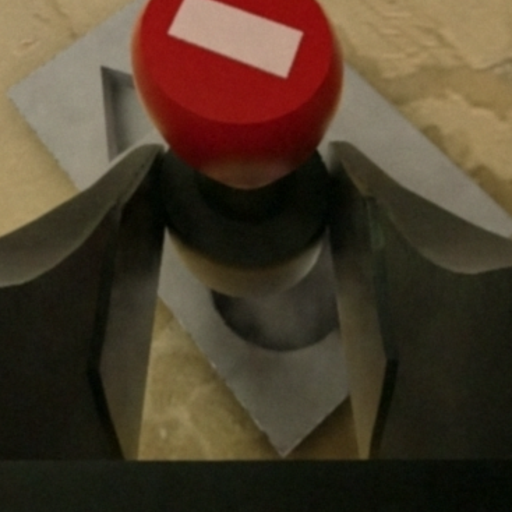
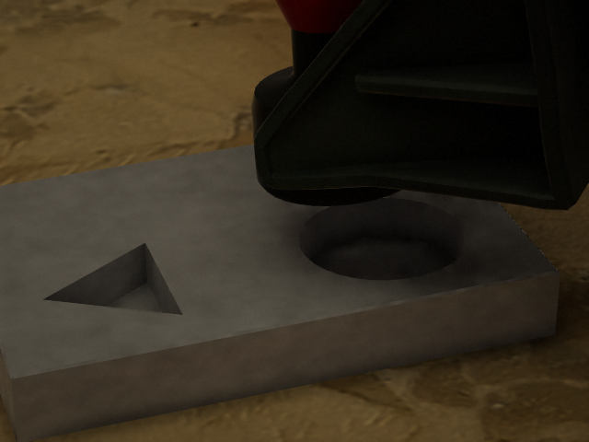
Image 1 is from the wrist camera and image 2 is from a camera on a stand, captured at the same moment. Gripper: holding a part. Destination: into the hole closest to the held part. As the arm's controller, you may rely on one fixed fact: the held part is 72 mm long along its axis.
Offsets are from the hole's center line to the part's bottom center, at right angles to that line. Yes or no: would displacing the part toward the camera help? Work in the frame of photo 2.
No
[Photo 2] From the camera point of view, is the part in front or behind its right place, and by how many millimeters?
In front, 3.5 mm
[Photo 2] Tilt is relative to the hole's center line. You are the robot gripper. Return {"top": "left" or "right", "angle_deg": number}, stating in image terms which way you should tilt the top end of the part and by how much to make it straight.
{"top": "right", "angle_deg": 5}
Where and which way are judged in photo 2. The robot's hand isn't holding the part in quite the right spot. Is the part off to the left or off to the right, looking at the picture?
It's off to the left.
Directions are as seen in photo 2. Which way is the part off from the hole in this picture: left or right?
left
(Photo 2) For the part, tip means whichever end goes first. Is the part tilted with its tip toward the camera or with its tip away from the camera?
It's tilted 5° with its tip toward the camera.
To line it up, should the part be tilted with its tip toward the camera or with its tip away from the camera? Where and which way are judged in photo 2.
Tilt it 5° with its tip away from the camera.
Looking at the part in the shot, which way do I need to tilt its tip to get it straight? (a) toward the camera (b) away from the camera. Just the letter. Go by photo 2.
b
